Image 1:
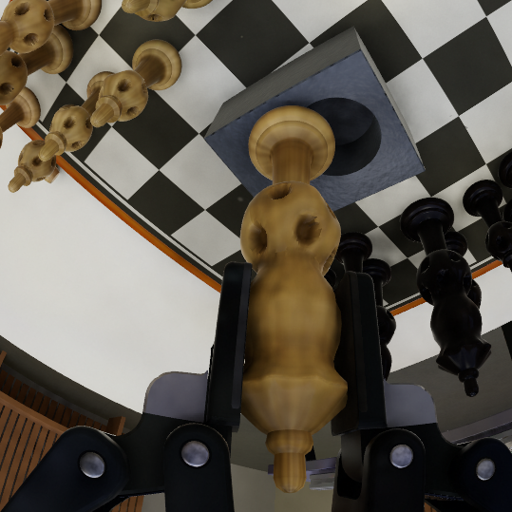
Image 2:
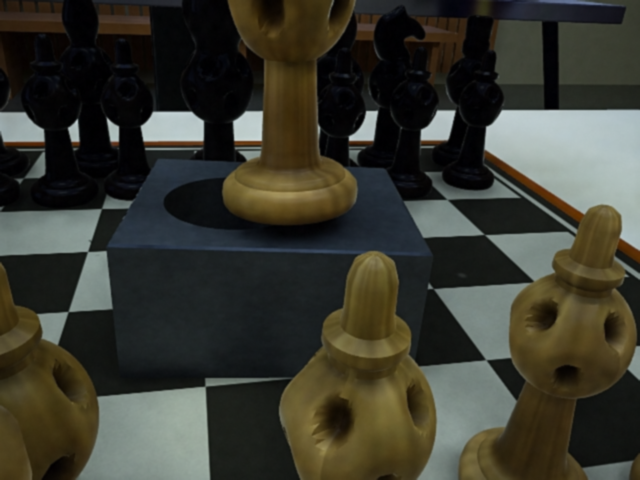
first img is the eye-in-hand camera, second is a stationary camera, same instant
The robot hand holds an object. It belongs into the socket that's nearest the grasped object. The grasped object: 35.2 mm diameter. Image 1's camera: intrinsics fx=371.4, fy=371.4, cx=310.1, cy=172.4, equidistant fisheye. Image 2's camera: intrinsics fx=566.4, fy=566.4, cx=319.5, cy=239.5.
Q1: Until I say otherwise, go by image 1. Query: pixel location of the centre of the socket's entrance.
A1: [336, 139]
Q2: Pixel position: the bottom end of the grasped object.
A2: [291, 142]
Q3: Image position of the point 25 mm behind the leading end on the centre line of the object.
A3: [291, 178]
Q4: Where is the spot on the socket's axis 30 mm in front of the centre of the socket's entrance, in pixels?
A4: [338, 181]
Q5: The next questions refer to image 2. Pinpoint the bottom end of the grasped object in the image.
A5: [290, 200]
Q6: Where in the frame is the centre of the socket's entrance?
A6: [234, 200]
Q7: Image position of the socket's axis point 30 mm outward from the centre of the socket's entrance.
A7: [234, 93]
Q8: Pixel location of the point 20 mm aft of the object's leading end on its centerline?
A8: [288, 125]
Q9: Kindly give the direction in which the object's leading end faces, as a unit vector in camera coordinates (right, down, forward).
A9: [0.00, 0.91, 0.41]
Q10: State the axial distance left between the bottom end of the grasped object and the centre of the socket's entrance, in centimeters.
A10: 0.47
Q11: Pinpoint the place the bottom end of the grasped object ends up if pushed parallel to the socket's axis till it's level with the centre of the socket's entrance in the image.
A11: [289, 217]
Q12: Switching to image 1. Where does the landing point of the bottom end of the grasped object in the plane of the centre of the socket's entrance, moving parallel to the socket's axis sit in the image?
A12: [292, 137]
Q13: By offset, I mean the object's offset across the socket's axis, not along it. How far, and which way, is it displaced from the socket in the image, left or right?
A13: 18.3 mm left
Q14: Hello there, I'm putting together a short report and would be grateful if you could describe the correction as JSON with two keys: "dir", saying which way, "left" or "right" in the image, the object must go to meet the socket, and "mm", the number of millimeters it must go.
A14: {"dir": "right", "mm": 18.3}
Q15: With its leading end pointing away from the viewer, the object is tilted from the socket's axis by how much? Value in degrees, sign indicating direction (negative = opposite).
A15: 1
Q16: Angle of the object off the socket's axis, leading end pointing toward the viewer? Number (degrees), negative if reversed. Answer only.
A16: -1
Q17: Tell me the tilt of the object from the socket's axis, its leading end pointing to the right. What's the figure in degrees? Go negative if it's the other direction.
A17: -4
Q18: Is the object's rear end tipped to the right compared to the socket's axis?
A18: Yes
